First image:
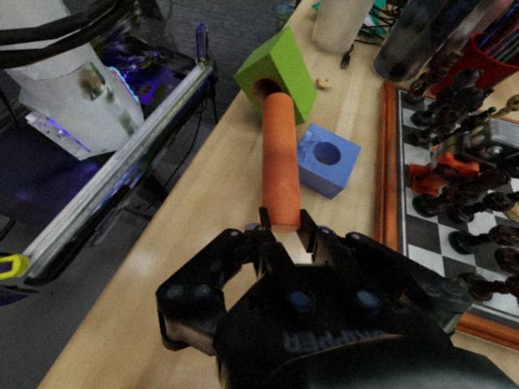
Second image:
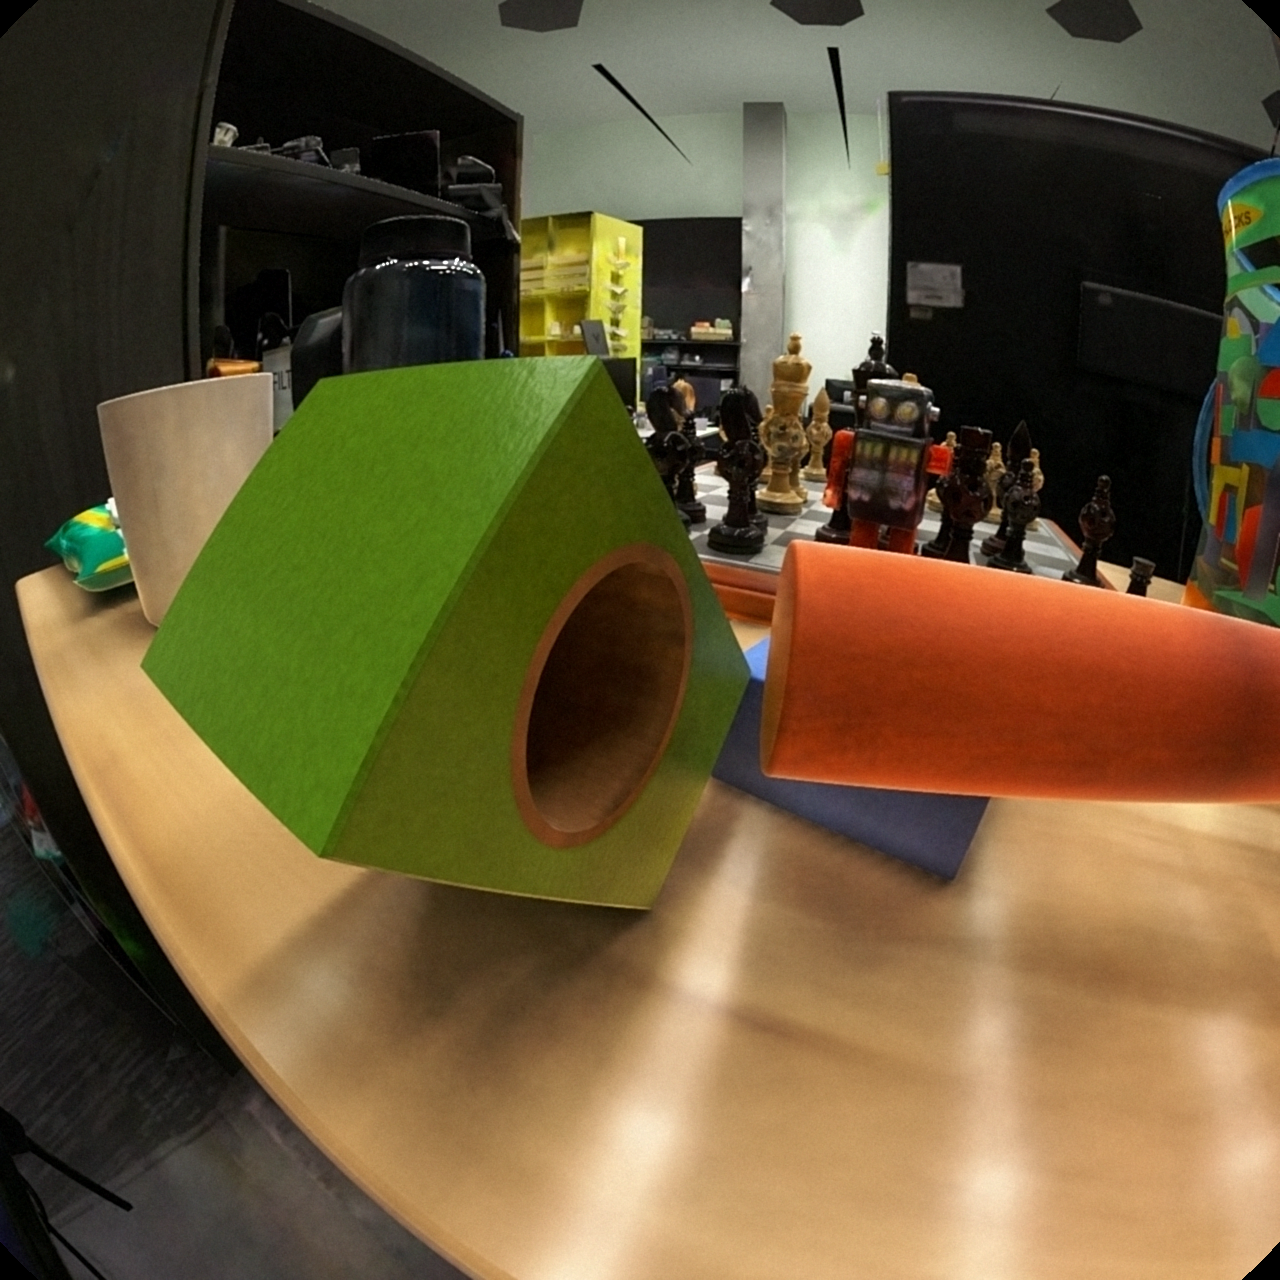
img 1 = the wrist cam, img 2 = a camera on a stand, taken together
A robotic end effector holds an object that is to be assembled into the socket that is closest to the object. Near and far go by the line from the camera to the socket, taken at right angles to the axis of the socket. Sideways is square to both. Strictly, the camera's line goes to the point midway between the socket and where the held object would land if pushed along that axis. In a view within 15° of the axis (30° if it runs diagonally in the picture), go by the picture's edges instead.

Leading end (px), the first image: (278, 105)
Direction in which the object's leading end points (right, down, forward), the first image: [0.02, -0.92, 0.39]
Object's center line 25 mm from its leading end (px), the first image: (278, 121)
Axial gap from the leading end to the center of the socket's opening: 16 mm
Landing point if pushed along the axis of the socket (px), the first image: (282, 97)
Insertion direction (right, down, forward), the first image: [0.39, -0.83, 0.41]
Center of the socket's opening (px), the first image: (267, 94)
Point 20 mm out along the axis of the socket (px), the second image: (747, 745)
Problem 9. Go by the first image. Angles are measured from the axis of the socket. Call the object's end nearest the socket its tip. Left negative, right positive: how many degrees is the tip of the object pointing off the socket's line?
-21°
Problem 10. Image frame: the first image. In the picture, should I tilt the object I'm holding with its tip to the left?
No
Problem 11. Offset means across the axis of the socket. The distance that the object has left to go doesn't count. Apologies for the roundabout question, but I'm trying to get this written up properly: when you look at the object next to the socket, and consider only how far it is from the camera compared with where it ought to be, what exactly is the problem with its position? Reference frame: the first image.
It's too close to the camera
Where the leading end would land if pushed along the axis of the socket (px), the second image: (683, 632)
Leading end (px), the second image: (776, 657)
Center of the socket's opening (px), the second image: (619, 701)
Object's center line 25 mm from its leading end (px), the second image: (926, 675)
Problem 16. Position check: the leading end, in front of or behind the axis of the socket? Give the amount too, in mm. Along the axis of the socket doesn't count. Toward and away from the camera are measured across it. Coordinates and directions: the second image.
15 mm behind
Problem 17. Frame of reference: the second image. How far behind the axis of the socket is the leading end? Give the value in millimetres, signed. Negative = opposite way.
15
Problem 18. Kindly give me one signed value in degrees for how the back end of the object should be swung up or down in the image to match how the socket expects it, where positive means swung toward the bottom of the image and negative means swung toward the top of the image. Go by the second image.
+10°
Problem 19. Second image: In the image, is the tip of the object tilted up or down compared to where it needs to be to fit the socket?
down
